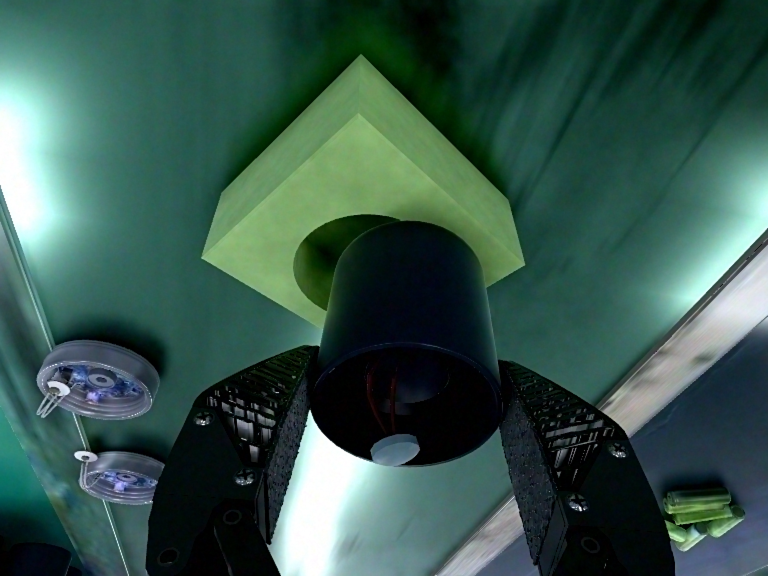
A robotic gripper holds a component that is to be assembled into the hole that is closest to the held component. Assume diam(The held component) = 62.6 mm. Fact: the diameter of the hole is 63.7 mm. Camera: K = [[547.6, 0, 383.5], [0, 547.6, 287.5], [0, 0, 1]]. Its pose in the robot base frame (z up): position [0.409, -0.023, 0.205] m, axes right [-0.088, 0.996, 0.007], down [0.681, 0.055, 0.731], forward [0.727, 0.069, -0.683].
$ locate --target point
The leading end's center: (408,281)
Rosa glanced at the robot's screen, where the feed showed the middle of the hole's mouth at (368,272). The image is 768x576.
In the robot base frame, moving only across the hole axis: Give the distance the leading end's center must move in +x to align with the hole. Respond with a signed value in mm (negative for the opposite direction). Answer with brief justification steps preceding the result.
Move right ≈ -17.1 mm, along [-0.11, 0.99, 0.00]
Move away from the camera ≈ -0.9 mm, along [0.99, 0.11, 0.00]
x: -17.1 × -0.11 + -0.9 × 0.99 = 1.0 mm
Final answer: 1.0
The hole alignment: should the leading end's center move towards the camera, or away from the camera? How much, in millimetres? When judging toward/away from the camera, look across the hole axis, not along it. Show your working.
Leading end at (408,281), hole at (368,272)
Gap along the axis ≈ 5.0 mm
Pushed straight in, it lands at (408,273)
Its miss has a component of 1.6 px away from the camera
Scale that way ≈ 1.64 px/mm
Offset = 1.6 / 1.64 = 1.0 mm
Final answer: towards, 1.0 mm
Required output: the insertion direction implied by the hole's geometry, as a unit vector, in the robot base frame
[0.00, 0.00, -1.00]
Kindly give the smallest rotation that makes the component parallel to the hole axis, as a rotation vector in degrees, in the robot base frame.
[-4, 8, 0]
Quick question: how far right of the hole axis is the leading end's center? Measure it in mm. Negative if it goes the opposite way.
17.1
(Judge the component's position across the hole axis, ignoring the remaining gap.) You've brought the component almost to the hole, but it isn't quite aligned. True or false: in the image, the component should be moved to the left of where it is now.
True
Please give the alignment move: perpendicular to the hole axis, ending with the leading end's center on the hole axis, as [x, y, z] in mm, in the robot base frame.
[0.9, -17.1, 0.0]
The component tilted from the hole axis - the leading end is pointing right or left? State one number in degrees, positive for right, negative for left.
3
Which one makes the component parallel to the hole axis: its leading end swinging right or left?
left
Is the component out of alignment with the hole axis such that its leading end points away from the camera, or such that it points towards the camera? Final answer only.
away
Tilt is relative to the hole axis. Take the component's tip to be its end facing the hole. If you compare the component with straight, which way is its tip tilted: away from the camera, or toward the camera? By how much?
Away from the camera, 8 degrees
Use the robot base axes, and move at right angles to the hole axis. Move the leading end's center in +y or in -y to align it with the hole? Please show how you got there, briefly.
Move right ≈ -17.1 mm, along [-0.11, 0.99, 0.00]
Move away from the camera ≈ -0.9 mm, along [0.99, 0.11, 0.00]
y: -17.1 × 0.99 + -0.9 × 0.11 = -17.0 mm
Final answer: -y
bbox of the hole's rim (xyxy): [293, 214, 443, 320]
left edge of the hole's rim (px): (293,273)
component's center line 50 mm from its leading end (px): (406,369)
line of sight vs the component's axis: 38 degrees
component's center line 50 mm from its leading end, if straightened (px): (413,382)
